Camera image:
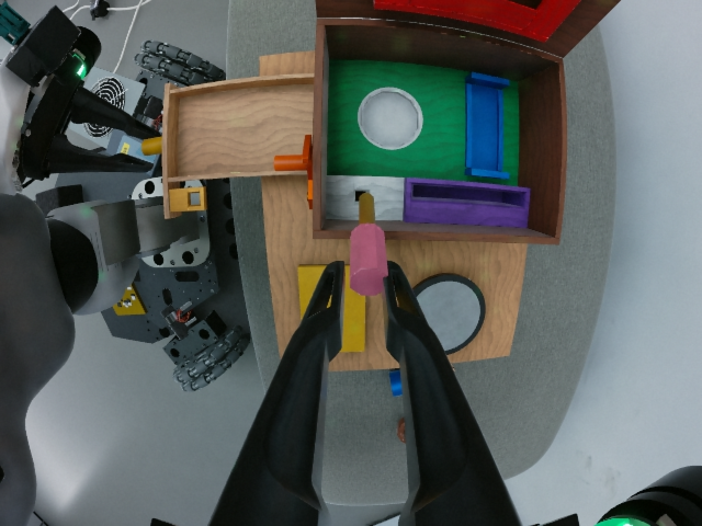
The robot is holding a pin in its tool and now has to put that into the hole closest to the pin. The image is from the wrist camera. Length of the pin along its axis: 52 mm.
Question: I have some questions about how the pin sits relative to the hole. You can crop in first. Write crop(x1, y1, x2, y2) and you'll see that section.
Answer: crop(290, 150, 400, 260)
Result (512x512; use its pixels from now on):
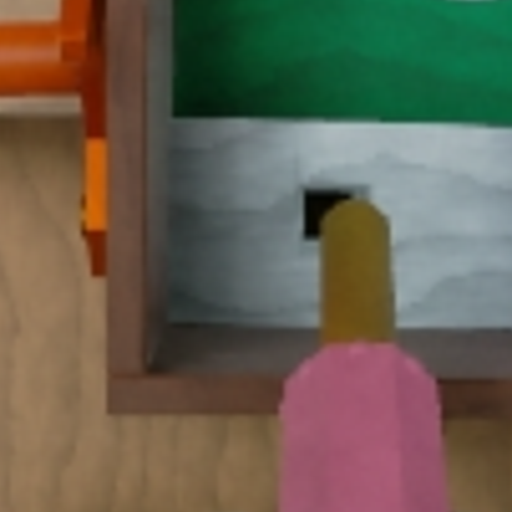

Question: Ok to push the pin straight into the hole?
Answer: No. Swing the pin's back end 2.7° to the right and 25.1° toward the top of the picture, pivoting on its leading end. Shift the pin 0.5 mm to the right and 3.1 mm toward the bottom of the picture. Then slide it straight in.

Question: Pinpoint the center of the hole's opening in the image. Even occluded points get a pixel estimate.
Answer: x=333, y=220

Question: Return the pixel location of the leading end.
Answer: x=354, y=214

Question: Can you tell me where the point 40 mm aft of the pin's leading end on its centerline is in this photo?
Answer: x=362, y=497

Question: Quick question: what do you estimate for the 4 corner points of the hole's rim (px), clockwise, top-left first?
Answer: x=299, y=185, x=367, y=187, x=366, y=255, x=298, y=254

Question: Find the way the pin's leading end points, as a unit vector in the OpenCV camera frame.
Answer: [0.03, -0.65, 0.76]

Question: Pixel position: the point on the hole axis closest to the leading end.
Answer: x=360, y=248

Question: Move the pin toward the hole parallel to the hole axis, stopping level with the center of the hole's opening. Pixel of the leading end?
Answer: x=329, y=194
